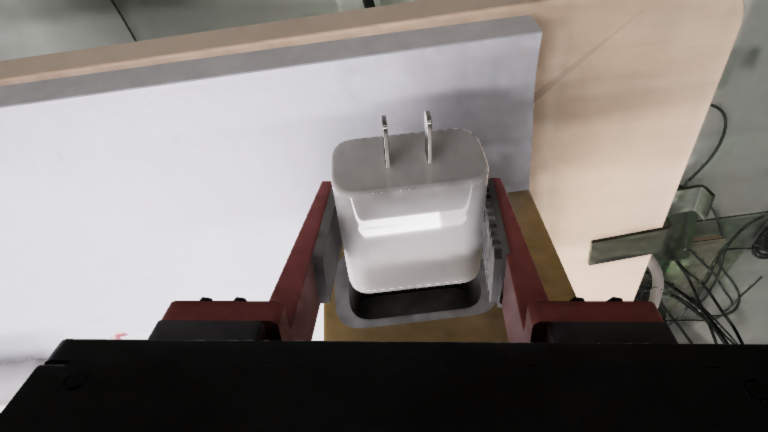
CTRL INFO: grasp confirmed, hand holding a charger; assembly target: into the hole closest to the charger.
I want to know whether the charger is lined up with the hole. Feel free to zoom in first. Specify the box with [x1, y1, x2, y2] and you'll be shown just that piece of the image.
[250, 70, 610, 430]
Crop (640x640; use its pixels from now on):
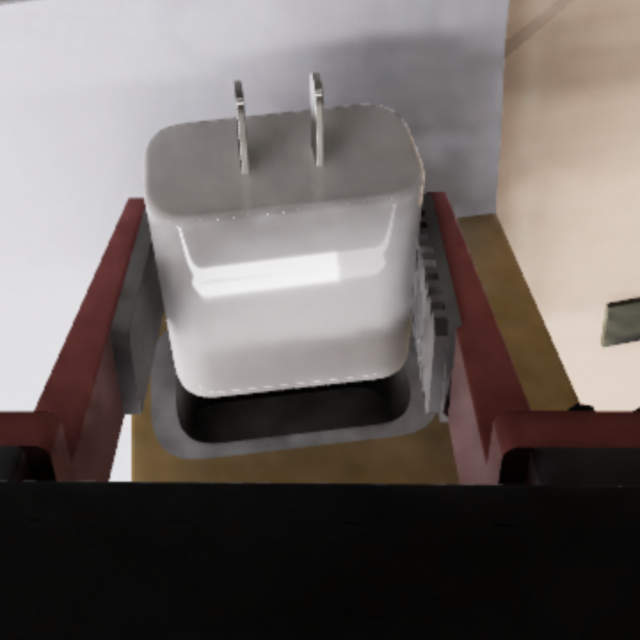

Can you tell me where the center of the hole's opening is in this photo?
(289, 374)

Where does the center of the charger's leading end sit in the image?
(288, 341)

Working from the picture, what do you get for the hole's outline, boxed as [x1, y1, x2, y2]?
[174, 313, 410, 443]

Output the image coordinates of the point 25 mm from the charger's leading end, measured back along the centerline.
(284, 255)

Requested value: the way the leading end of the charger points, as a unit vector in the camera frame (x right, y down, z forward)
[0.07, 0.72, 0.69]

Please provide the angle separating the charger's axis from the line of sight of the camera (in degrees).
41

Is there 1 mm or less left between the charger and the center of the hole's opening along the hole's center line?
no

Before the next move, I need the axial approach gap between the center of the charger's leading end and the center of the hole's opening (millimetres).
15

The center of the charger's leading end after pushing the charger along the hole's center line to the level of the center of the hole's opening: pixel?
(291, 387)

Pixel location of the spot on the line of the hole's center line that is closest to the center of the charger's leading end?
(286, 329)

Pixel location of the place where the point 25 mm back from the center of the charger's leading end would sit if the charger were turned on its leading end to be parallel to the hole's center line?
(283, 256)

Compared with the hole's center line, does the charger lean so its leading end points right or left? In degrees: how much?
1 deg left

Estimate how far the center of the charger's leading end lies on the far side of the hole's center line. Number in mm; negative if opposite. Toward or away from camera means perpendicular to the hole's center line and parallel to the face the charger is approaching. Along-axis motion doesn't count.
-4

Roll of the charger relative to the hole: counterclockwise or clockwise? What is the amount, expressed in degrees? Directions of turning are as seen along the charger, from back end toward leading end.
0 deg

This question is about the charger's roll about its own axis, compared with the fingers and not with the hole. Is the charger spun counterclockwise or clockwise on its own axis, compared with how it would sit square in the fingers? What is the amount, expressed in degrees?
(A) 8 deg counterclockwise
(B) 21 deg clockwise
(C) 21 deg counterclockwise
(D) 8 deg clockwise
A

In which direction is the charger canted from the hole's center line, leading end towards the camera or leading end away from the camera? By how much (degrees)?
0 deg

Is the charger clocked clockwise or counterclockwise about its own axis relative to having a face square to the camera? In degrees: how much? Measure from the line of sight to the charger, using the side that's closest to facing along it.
5 deg counterclockwise
